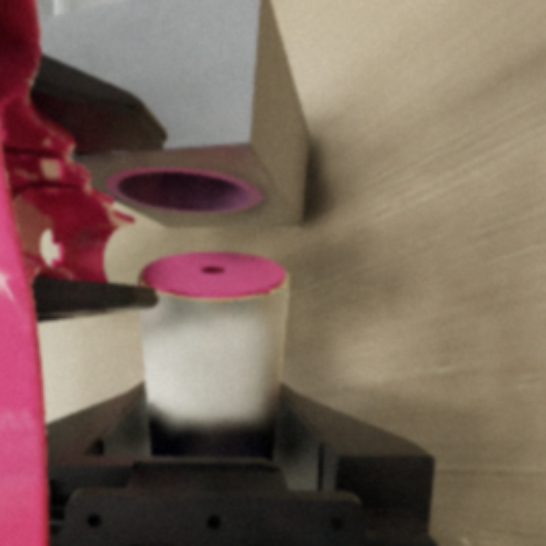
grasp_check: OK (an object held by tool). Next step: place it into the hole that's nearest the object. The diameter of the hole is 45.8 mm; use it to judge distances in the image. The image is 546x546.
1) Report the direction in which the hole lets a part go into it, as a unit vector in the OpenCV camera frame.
[0.07, -0.99, -0.09]
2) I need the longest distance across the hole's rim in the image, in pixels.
133
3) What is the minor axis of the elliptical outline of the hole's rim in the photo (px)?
37
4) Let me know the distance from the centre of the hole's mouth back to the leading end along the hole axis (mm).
28.4
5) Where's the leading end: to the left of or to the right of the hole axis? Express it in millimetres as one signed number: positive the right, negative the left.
+10.7
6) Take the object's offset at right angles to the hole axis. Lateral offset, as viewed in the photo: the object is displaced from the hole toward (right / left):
Right
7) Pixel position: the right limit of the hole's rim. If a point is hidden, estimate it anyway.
(249, 199)
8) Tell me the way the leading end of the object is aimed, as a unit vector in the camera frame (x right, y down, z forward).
[0.00, -0.88, -0.47]
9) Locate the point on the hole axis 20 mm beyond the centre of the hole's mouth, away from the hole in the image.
(180, 252)
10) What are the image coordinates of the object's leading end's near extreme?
(218, 295)
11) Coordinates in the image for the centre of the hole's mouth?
(184, 194)
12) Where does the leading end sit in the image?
(213, 269)
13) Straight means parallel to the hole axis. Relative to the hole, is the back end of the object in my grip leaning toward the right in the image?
Yes
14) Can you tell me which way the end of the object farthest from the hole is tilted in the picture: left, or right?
Right
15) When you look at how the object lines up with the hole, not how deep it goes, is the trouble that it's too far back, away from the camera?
No
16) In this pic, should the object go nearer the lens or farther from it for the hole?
Farther
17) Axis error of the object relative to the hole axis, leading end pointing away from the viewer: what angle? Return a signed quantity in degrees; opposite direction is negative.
-22.7
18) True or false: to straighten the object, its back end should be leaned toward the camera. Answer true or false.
true
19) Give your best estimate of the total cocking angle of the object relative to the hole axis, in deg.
23.1
